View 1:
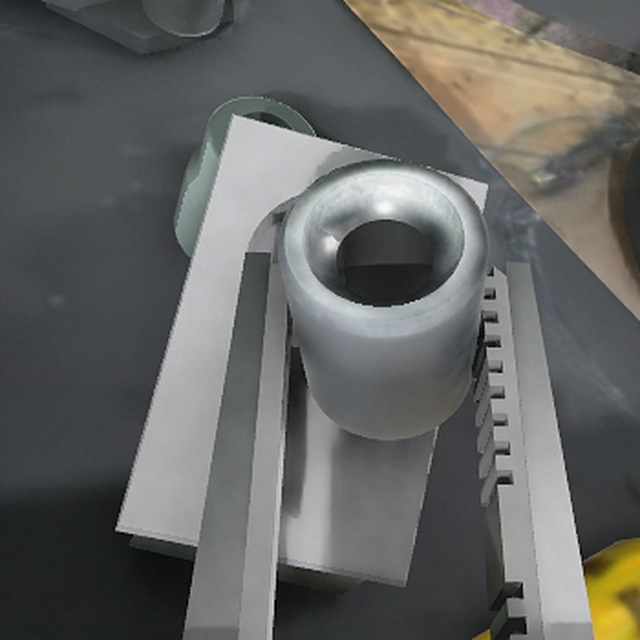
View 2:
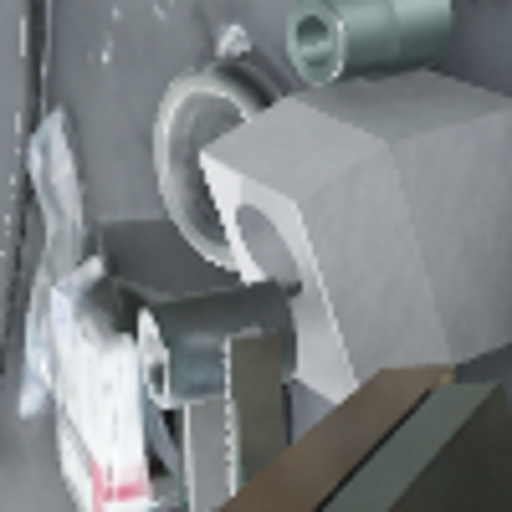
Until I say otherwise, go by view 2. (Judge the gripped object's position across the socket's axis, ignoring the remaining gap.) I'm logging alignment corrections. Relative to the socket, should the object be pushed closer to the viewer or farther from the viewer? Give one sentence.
It should be pushed farther from the viewer.
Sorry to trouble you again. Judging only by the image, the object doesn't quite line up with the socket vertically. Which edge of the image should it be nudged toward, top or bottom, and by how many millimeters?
Top, 19 mm
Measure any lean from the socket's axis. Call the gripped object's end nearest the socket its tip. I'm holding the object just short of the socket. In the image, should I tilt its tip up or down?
Up
